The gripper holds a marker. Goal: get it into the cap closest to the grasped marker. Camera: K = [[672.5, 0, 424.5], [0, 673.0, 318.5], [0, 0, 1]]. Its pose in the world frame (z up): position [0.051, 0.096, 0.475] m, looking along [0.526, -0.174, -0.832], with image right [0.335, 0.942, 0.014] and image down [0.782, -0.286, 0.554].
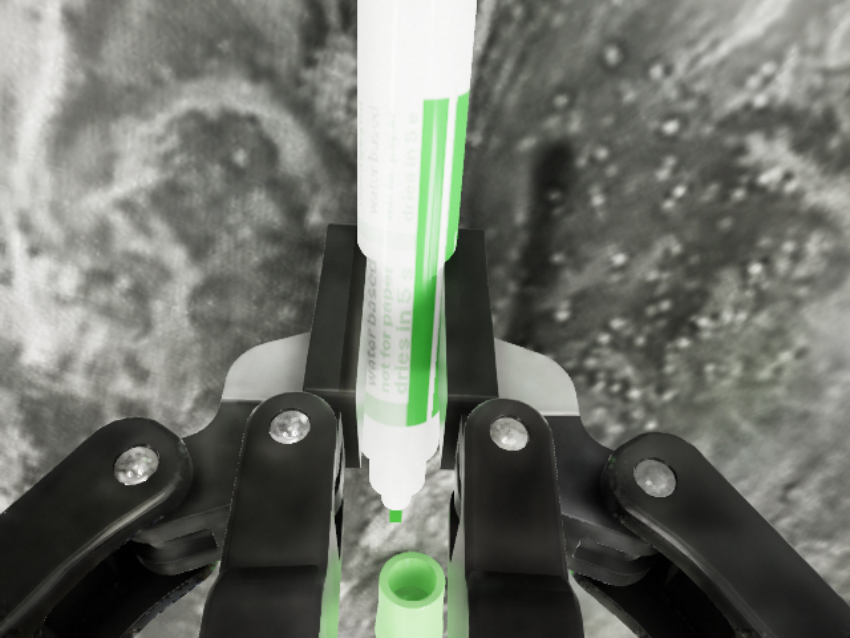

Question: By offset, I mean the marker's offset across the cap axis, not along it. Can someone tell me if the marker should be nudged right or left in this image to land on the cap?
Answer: It should be nudged right.

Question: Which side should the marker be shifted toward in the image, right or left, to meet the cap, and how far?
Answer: Right, 4.9 mm

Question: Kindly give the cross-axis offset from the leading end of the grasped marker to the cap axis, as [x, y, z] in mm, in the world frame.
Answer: [2.0, 4.6, -4.7]
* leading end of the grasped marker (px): (395, 517)
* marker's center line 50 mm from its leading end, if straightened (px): (402, 338)

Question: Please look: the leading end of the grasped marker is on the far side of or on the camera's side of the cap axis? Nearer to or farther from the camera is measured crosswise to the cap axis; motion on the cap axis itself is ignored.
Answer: camera's side

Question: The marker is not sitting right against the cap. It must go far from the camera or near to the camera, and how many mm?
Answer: Far from the camera, by 4.9 mm.
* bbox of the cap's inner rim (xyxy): [387, 558, 436, 601]
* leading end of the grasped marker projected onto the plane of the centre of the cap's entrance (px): (392, 594)
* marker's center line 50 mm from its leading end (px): (403, 338)
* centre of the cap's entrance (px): (412, 579)

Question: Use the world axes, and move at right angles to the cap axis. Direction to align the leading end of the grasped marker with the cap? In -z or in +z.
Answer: -z

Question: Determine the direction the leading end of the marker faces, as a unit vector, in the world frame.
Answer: [0.92, -0.38, 0.01]
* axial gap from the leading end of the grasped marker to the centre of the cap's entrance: 28.7 mm
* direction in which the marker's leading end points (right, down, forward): [-0.05, 0.84, 0.54]
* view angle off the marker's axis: 40°
